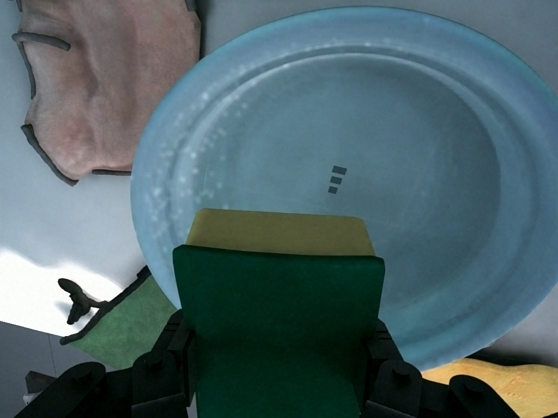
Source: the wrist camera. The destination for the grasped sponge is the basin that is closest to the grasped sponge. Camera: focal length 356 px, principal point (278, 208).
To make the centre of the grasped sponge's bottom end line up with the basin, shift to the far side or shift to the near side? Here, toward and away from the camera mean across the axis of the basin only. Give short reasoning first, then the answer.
Leading end at (278, 305), basin at (336, 233)
Gap along the axis ≈ 80.6 mm
Pushed straight in, it lands at (295, 209)
Its miss has a component of 21.6 px to the near side
Scale that way ≈ 1.3 px/mm
Offset = 21.6 / 1.3 = 16.6 mm
So: far side

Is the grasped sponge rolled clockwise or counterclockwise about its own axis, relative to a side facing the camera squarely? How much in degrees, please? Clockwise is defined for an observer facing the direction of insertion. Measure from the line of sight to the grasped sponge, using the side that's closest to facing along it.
1° counterclockwise

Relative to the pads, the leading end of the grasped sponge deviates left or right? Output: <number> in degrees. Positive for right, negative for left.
1

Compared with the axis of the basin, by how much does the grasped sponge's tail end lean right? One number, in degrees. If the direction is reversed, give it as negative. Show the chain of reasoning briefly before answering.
Leading end at (278, 305)
30 mm back along its center line: (275, 363)
If it were straight, that would be at (268, 367)
The difference has a component of 7.3 px right
At about 2.72 px/mm, that's 7.3 / 2.72 = 2.7 mm
Its tail end leans asin(2.7 / 30) = 5° that way, so its leading end points left
So: 5

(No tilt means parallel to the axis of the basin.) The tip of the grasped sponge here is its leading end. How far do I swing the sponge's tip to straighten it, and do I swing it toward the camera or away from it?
5°, toward the camera
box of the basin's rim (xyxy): [173, 53, 526, 342]
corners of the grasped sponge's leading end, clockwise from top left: (194, 206), (367, 212), (342, 381), (212, 375)
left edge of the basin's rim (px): (174, 220)
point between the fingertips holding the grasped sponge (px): (277, 322)
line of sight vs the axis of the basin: 36°
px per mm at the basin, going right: 1.6
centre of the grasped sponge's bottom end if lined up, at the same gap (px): (337, 337)
